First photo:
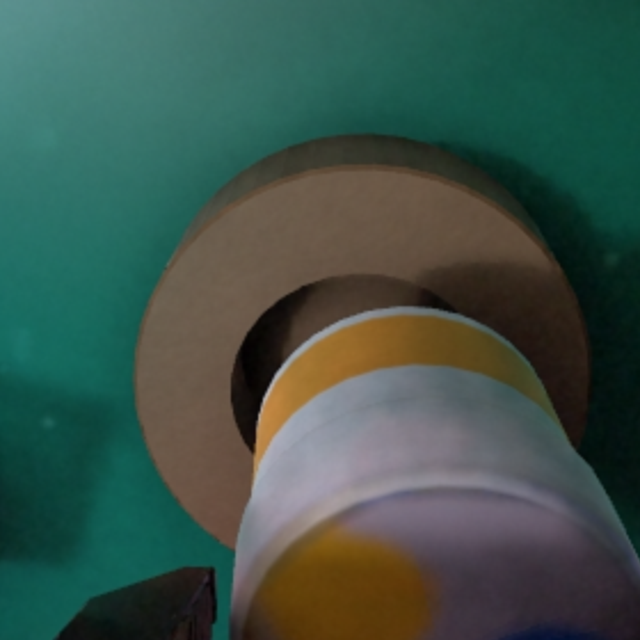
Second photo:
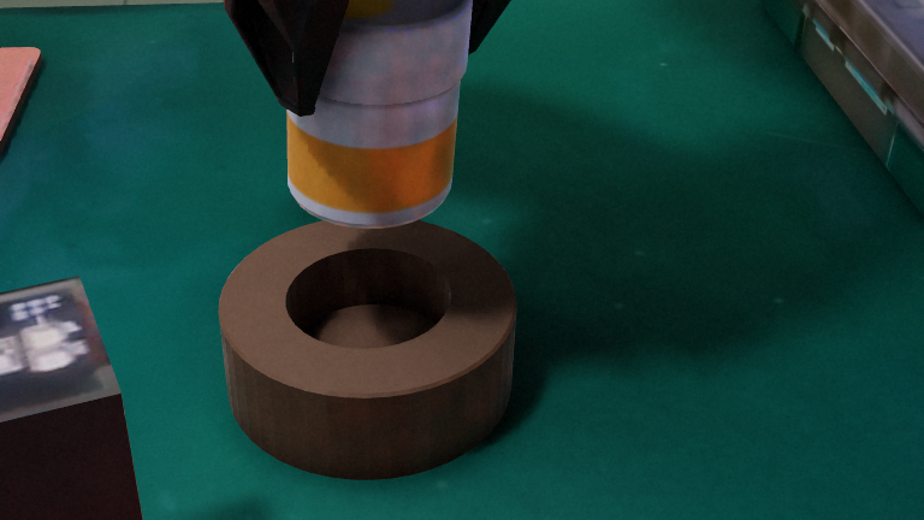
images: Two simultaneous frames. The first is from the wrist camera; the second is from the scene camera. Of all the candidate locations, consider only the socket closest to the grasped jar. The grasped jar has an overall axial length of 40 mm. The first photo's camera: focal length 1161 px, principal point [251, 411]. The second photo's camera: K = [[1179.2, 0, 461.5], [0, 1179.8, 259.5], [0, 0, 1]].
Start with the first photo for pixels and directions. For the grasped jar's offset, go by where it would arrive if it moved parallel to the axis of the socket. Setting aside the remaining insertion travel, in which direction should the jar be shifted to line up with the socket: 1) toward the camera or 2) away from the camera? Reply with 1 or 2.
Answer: 2
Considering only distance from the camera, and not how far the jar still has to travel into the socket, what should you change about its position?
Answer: Move it farther from the camera
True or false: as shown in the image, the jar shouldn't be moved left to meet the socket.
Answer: False
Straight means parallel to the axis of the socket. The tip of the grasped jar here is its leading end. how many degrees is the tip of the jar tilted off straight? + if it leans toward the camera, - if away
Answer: +2°
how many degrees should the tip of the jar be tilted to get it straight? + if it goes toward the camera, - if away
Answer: -2°
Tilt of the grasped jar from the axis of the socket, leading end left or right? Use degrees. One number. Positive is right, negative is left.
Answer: -1
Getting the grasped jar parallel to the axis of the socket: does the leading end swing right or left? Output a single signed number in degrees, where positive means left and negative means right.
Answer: -1
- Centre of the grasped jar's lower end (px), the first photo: [402, 434]
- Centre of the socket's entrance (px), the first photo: [359, 394]
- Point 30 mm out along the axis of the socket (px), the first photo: [360, 504]
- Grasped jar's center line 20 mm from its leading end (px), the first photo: [414, 530]
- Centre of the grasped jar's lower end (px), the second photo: [370, 184]
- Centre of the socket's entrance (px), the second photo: [368, 295]
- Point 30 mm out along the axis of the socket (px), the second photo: [366, 164]
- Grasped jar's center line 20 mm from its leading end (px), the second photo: [372, 90]
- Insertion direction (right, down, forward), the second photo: [-0.03, 0.81, 0.58]
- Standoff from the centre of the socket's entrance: 21.8 mm
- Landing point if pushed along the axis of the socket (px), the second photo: [372, 276]
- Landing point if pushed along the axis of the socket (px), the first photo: [395, 362]
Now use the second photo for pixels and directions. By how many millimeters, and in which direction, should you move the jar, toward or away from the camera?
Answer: 6.2 mm toward the camera
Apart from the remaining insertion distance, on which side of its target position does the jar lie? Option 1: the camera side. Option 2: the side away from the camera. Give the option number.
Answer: 2
